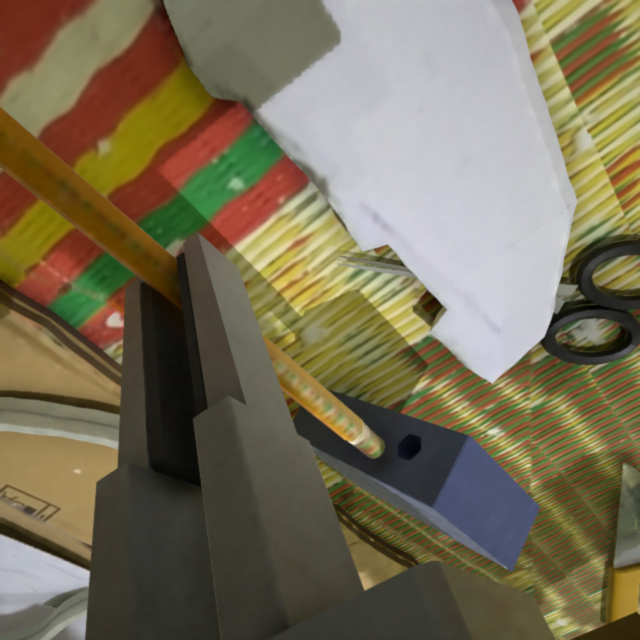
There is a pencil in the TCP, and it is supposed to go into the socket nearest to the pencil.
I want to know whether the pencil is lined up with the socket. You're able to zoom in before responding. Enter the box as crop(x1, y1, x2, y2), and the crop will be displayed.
crop(310, 380, 460, 530)
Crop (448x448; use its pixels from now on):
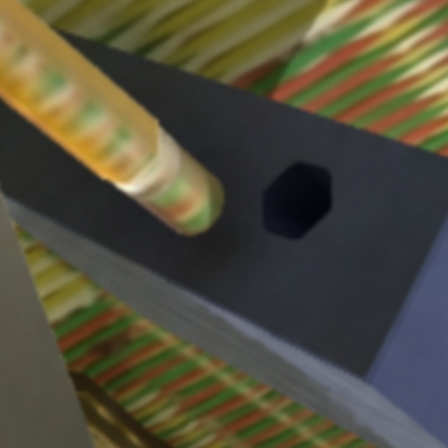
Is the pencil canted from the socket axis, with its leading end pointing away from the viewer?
yes
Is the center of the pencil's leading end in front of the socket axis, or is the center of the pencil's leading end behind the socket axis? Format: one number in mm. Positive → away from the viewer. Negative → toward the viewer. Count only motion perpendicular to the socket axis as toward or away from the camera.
+6
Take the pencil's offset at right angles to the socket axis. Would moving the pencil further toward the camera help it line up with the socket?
Yes
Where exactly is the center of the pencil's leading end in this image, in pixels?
x=200, y=207
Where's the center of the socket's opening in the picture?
x=296, y=200
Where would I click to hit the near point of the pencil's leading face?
x=219, y=225
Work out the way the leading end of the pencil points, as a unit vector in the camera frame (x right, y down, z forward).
[0.58, 0.57, 0.58]
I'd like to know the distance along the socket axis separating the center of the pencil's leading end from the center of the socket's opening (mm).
3 mm
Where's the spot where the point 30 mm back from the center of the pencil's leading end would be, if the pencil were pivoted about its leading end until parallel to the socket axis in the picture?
x=19, y=58
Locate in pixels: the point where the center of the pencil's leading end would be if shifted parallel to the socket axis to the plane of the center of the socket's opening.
x=218, y=223
